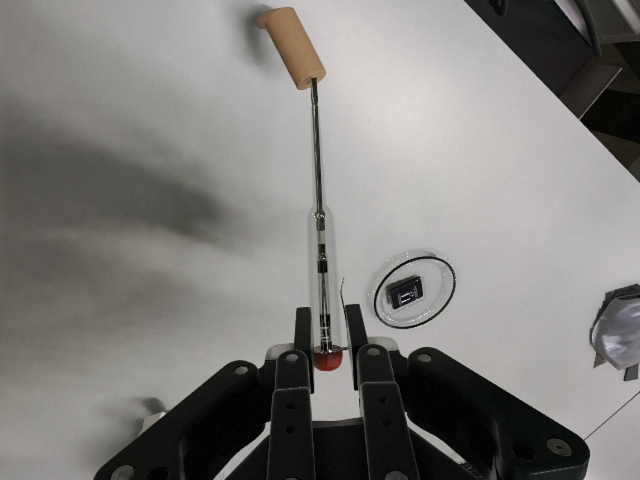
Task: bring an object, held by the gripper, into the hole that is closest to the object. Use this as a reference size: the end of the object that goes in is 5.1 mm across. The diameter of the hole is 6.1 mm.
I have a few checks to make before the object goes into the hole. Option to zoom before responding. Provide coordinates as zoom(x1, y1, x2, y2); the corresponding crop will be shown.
zoom(280, 40, 380, 140)
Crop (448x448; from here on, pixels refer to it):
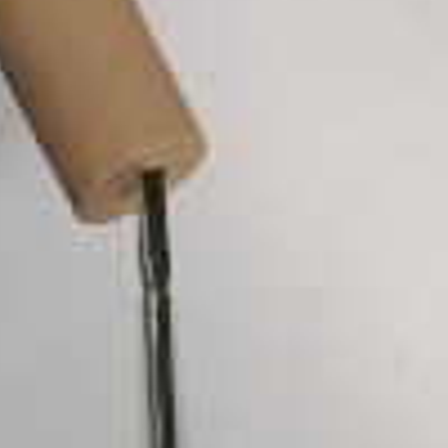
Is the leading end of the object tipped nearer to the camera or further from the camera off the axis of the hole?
further
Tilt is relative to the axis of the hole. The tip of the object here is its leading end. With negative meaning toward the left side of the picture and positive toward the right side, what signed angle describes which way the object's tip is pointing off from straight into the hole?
+24°
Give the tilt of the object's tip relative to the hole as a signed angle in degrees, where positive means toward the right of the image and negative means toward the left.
+24°
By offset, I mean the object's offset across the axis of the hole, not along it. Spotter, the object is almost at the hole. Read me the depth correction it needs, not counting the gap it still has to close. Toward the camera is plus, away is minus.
-8.6 mm
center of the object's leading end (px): x=150, y=171
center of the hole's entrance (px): x=143, y=183
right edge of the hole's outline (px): x=167, y=168
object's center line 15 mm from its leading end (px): x=157, y=312
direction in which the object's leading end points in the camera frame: [-0.05, -1.00, -0.02]
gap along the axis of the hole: 2.0 mm
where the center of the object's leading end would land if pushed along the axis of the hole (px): x=141, y=154
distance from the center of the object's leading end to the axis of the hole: 8.7 mm
